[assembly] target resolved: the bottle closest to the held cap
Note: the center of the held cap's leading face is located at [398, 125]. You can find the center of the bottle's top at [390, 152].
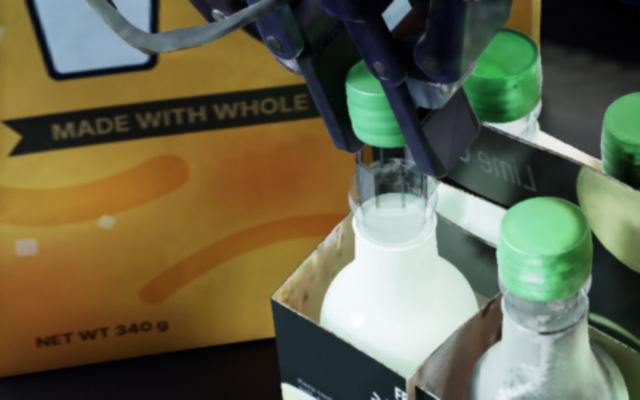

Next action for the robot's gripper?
Swing the held cap's back end 6.4 degrees right and 10.7 degrees towards the camera, pivoting on its bottom. Move the held cap 2.5 mm left and 1.1 mm towards the camera. Then guide it straight on.
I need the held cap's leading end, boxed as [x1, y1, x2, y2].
[353, 101, 442, 149]
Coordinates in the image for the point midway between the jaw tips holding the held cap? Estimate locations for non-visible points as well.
[407, 141]
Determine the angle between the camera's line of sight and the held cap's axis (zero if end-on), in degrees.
59.6 degrees
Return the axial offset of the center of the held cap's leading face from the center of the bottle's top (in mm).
9.2 mm
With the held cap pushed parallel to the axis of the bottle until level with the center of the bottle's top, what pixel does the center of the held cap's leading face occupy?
[399, 149]
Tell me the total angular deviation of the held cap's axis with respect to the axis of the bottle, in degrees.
12.4 degrees
